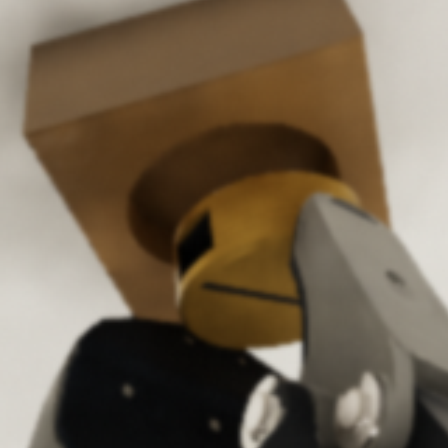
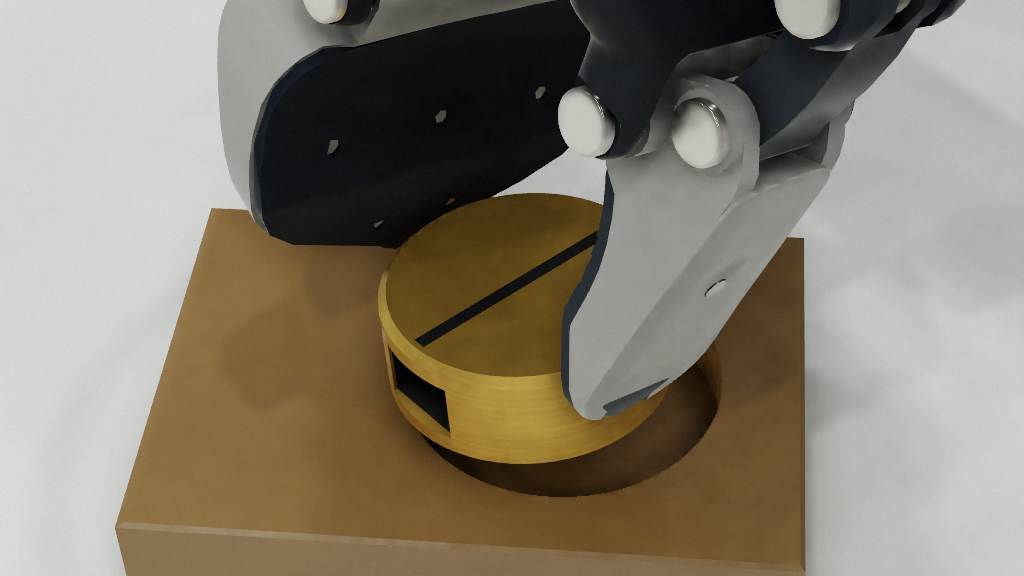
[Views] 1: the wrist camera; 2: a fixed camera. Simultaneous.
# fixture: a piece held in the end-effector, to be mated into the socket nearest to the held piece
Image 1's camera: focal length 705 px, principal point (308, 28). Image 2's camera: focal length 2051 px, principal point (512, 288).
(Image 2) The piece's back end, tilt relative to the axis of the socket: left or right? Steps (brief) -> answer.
Leading end at (532, 366)
10 mm back along its center line: (527, 313)
If it were straight, that would be at (531, 315)
The difference has a component of 3.8 px left
At about 7.32 px/mm, that's 3.8 / 7.32 = 0.5 mm
Its back end leans asin(0.5 / 10) = 3° that way, so its leading end points right
Answer: left
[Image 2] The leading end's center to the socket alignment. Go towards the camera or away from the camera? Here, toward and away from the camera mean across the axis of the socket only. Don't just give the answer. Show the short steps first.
Image 2: leading end at (532, 366), socket at (562, 373)
Image 1: leading end at (269, 229), socket at (237, 202)
Let g be the gap along the axis, d the offset away from image 2's camera, and s the offset to the right in image 2
s ≈ -4.3 mm
In image 2 it looks 1.1 mm out along the axis: 0.69 g + 0.73 d + 0.01 s = 1.1
In image 1 it looks 5.2 mm across the axis (right is positive): -0.98 d - 0.18 s = 5.2
Solving: g = 6.4 mm, d = -4.5 mm
Answer: away
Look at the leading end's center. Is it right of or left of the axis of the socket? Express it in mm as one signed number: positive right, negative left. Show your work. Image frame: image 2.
Leading end at (532, 366), socket at (562, 373)
Gap along the axis ≈ 6.4 mm
Pushed straight in, it lands at (532, 397)
Its miss has a component of 29.9 px left
Scale that way ≈ 7.0 px/mm
Offset = 29.9 / 7.0 = 4.3 mm
Answer: -4.3
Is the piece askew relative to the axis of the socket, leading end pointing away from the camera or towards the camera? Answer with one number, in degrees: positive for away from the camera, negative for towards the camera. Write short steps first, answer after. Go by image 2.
If it were straight, the piece would be seen about 43° from end-on
It's seen about 47° from end-on
Its back end leans 47 - 43 = 4° away from the camera, so its leading end points towards the camera
Answer: -4
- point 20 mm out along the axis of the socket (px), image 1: (255, 282)
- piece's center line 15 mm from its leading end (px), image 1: (282, 294)
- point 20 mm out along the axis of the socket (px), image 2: (561, 273)
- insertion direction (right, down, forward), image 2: [0.02, 0.72, 0.70]
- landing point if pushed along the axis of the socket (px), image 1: (263, 206)
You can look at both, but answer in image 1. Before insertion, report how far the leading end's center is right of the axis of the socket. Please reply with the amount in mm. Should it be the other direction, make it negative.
5.1
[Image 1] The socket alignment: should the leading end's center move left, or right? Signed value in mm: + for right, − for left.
-5.1
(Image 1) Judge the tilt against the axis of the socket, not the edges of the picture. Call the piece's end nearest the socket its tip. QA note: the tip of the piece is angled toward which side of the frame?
Right
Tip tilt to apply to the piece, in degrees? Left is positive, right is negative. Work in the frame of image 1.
+3°
